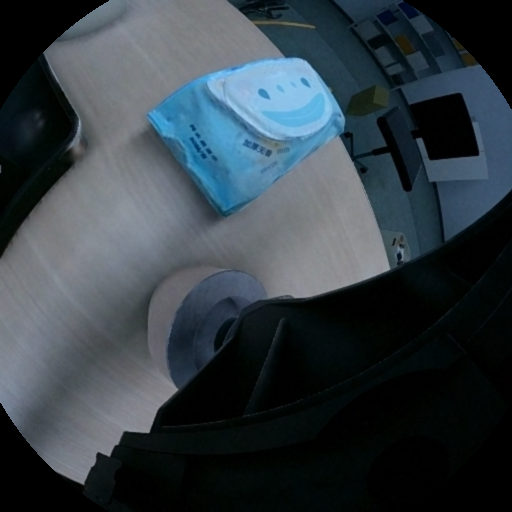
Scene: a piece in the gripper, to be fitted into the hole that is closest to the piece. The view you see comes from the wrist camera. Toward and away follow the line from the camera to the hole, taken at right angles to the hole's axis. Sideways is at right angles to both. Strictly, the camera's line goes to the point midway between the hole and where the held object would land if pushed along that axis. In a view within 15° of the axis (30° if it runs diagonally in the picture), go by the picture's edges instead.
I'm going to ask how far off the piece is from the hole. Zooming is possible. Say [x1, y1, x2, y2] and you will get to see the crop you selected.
[140, 270, 310, 440]
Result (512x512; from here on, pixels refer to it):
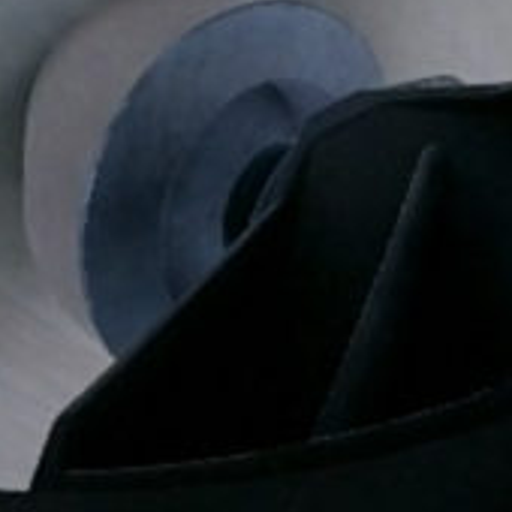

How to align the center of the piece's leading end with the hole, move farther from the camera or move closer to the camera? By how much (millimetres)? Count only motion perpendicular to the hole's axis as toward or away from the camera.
5 mm farther

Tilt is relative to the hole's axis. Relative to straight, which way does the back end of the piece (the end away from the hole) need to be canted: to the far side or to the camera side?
Camera side

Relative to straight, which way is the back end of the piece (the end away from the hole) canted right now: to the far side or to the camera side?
Far side
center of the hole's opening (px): (275, 213)
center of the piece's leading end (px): (277, 210)
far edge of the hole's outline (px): (349, 241)
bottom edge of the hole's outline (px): (224, 337)
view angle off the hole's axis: 48.6°
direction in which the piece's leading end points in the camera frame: [-0.82, -0.08, 0.57]
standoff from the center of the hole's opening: 5 mm
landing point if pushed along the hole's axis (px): (262, 204)
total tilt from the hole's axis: 5.8°
